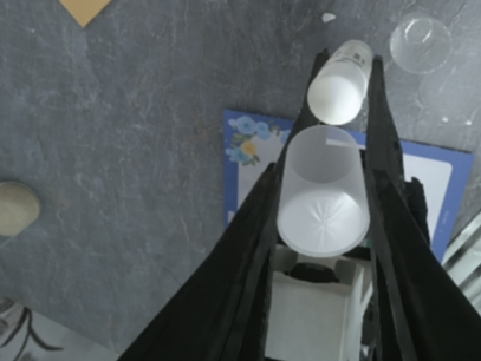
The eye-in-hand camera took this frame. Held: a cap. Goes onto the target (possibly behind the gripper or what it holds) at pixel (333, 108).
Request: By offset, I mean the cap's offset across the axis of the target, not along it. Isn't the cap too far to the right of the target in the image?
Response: Yes
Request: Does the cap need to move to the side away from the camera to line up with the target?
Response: No
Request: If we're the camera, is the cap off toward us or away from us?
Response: away from us
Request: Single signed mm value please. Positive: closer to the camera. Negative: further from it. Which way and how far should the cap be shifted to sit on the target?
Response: 5.2
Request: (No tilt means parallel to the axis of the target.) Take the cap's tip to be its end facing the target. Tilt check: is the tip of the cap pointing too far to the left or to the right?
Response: left
